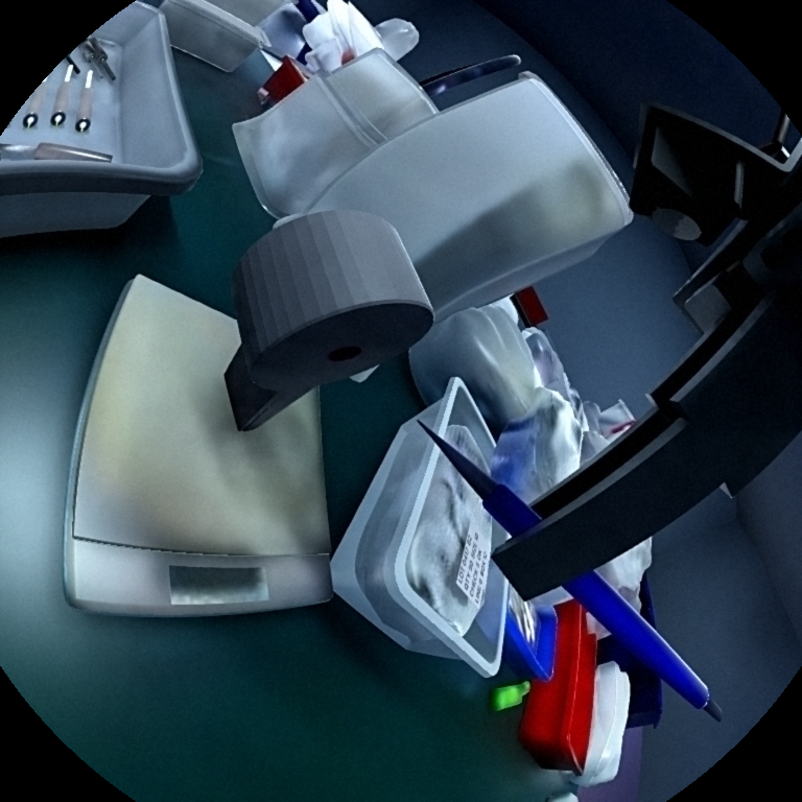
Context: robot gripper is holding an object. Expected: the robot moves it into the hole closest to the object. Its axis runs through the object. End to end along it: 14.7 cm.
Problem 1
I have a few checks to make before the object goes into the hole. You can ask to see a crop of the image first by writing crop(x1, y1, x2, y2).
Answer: crop(280, 290, 540, 550)
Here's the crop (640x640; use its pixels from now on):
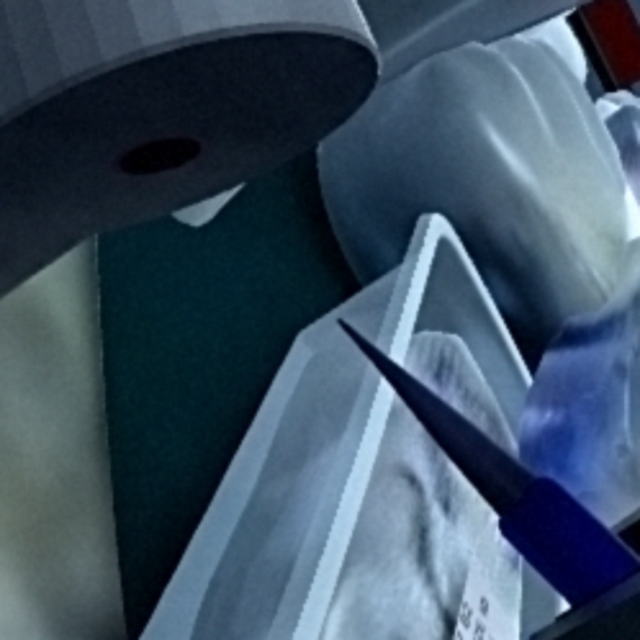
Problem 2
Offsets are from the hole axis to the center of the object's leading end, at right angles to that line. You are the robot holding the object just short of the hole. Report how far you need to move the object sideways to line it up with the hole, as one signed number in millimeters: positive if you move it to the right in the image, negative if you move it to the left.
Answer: -10.8 mm
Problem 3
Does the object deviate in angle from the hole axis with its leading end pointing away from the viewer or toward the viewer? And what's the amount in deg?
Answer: 15 deg away
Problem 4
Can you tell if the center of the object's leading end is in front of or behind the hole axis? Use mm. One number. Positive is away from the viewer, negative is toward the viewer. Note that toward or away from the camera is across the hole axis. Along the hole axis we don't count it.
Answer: +4.3
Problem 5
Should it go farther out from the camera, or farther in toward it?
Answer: Farther in toward the camera, 4.3 mm.
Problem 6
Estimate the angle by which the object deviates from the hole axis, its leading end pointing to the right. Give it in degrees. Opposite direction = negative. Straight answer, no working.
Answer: -23
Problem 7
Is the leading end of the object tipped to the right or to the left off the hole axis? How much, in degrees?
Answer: 23 deg left
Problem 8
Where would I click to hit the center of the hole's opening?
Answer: [161, 156]
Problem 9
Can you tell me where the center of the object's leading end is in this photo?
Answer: [337, 318]
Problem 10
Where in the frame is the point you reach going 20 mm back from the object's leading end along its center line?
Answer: [481, 459]
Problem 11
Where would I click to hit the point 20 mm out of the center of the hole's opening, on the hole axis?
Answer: [229, 346]
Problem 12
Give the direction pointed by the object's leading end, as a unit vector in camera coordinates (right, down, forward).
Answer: [-0.67, -0.66, 0.34]
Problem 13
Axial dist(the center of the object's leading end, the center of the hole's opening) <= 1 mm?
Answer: no
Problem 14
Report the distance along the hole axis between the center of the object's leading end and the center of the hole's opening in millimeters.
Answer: 20.9 mm
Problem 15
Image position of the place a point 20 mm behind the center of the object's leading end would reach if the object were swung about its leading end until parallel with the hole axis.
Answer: [408, 503]
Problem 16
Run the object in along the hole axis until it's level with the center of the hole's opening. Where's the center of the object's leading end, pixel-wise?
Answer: [265, 131]
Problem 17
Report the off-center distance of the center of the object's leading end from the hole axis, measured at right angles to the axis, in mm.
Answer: 11.7
